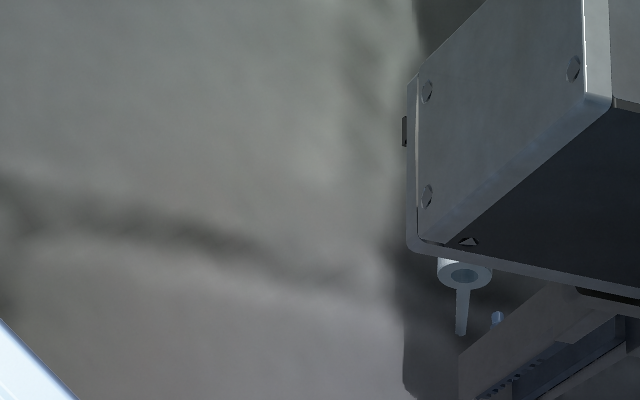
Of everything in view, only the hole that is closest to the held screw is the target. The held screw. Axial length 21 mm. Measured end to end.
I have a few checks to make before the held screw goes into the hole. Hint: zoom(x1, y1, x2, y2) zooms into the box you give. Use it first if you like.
zoom(390, 210, 560, 380)
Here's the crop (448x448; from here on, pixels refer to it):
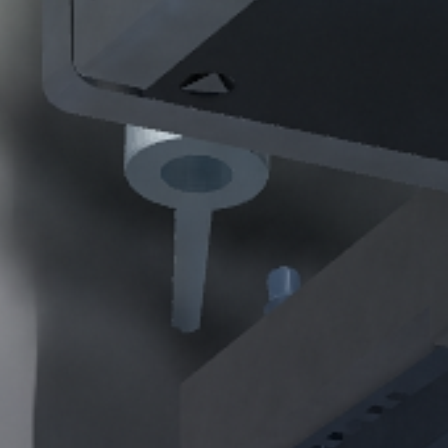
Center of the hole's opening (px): [196, 174]
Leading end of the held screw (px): [282, 266]
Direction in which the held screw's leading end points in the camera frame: [-0.03, -0.74, 0.67]
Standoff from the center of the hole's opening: 0.0096 m
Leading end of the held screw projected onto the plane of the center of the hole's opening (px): [284, 188]
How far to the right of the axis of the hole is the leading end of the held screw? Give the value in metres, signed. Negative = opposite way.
0.0092
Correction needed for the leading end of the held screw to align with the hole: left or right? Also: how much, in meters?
Left, 0.0092 m
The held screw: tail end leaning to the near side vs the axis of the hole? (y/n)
Yes
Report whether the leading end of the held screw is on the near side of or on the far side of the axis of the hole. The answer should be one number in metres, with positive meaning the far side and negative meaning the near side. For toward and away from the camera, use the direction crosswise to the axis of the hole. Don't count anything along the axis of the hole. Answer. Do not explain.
0.0023
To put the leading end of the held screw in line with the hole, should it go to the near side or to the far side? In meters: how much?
Near side, 0.0023 m
